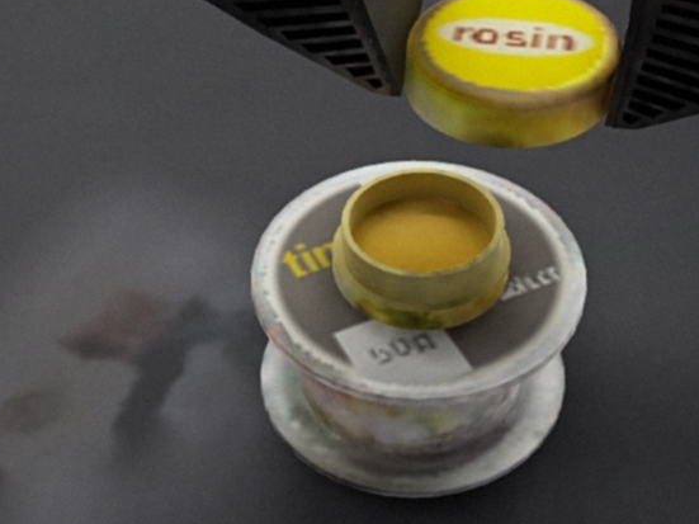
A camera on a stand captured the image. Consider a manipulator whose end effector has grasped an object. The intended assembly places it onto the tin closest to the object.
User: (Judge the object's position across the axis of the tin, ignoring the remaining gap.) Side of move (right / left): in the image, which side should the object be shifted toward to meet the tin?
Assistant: Left
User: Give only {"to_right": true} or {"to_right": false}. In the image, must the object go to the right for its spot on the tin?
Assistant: {"to_right": false}
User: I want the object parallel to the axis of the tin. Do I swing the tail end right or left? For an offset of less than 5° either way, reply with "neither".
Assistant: neither
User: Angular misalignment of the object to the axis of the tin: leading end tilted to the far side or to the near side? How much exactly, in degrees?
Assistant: 1° to the near side
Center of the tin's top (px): (421, 219)
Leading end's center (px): (507, 84)
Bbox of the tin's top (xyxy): [341, 167, 504, 276]
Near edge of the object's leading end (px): (504, 148)
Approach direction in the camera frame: [0.11, 0.65, 0.75]
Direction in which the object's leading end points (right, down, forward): [0.10, 0.66, 0.74]
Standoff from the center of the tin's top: 27 mm
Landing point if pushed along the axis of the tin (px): (491, 220)
